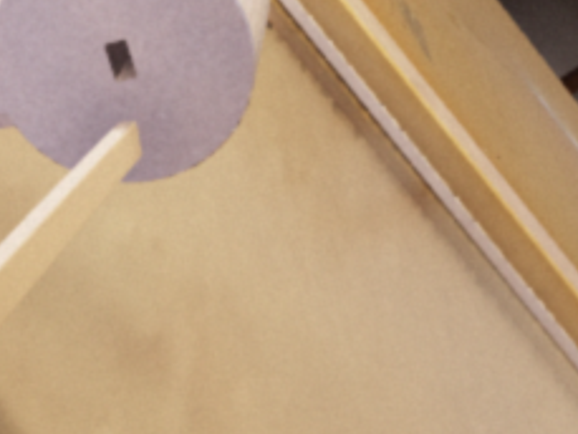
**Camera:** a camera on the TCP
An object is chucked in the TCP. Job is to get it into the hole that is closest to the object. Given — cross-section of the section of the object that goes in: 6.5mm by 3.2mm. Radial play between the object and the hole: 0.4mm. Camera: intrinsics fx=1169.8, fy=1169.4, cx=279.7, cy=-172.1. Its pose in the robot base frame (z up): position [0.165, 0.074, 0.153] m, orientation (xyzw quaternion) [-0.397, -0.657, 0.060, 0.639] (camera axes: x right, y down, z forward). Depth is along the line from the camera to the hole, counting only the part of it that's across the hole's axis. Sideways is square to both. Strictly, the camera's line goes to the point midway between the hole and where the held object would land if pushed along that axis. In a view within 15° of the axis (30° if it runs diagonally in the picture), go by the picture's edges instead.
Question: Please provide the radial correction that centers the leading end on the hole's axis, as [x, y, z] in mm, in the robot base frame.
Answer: [-2.6, -7.9, 1.0]
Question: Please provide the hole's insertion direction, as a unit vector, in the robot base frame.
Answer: [-0.95, 0.31, 0.00]
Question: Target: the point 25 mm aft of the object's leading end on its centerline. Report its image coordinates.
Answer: (83, 194)
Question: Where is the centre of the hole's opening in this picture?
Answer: (120, 61)
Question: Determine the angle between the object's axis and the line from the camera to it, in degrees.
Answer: 23
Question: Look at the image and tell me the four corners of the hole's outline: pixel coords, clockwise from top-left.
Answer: (103, 44), (125, 39), (137, 77), (115, 82)
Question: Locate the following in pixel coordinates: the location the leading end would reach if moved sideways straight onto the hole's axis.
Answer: (102, 97)
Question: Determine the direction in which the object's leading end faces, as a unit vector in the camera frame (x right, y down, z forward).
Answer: [0.14, -0.05, 0.99]
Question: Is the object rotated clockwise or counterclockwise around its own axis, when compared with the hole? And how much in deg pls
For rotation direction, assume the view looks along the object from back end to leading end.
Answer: 3° clockwise
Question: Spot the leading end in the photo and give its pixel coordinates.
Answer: (129, 139)
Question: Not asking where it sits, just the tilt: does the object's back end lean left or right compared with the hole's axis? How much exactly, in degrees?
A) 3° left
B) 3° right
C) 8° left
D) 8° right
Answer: C
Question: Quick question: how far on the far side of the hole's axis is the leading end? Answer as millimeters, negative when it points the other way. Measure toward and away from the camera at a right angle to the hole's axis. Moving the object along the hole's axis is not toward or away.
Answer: +5
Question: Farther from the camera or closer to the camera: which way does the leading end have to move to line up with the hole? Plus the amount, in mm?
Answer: 5 mm closer
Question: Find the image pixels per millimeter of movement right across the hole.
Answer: 5.7
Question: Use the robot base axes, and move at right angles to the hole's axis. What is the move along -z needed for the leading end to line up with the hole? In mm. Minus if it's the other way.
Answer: -1
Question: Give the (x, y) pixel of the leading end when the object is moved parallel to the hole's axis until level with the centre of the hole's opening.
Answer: (145, 99)
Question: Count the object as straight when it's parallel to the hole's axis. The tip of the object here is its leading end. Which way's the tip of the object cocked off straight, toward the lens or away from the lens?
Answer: Away
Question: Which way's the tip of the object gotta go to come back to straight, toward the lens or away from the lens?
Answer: Toward
